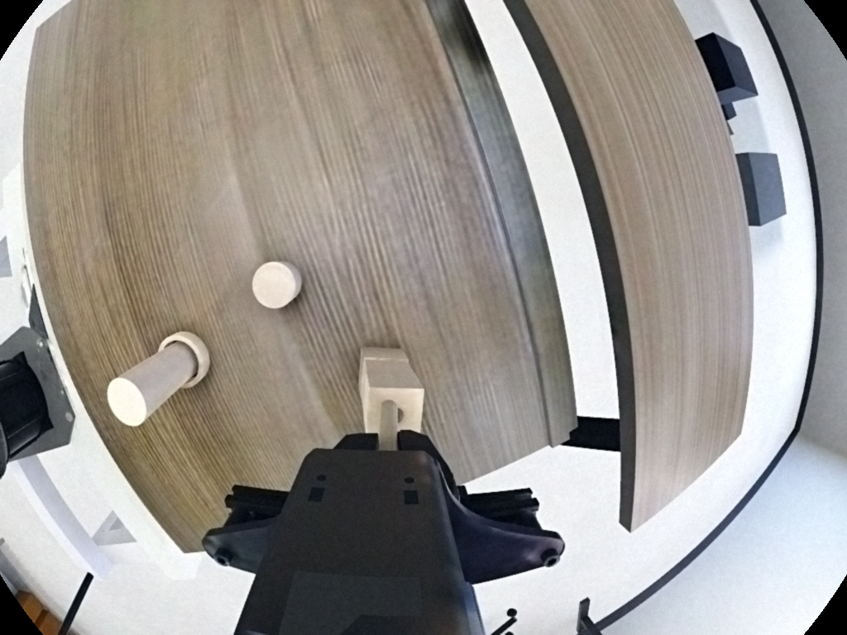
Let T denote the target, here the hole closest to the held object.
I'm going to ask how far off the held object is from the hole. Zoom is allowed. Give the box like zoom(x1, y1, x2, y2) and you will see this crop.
zoom(340, 350, 440, 450)
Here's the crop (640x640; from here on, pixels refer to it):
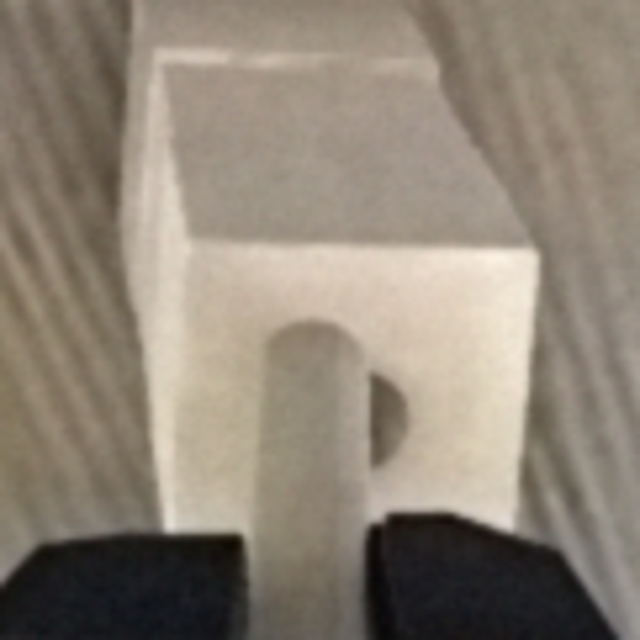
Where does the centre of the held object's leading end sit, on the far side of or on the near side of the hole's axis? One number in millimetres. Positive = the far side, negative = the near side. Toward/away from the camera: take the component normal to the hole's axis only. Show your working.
Leading end at (313, 364), hole at (351, 422)
Gap along the axis ≈ 2.8 mm
Pushed straight in, it lands at (308, 349)
Its miss has a component of 82.6 px to the near side
Scale that way ≈ 10.98 px/mm
Offset = 82.6 / 10.98 = 7.5 mm
Answer: -7.5
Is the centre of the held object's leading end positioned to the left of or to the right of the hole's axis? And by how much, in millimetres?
1.5 mm left
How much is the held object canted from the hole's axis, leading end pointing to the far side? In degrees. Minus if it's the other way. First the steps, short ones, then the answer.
Leading end at (313, 364)
30 mm back along its center line: (308, 583)
If it were straight, that would be at (372, 549)
The difference has a component of 16.5 px to the far side
At about 12.65 px/mm, that's 16.5 / 12.65 = 1.3 mm
Its back end leans asin(1.3 / 30) = 2° that way, so its leading end points to the near side
Answer: -2
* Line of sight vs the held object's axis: 30°
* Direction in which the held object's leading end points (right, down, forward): [-0.08, -0.26, 0.96]
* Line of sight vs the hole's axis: 28°
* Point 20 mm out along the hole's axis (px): (392, 541)
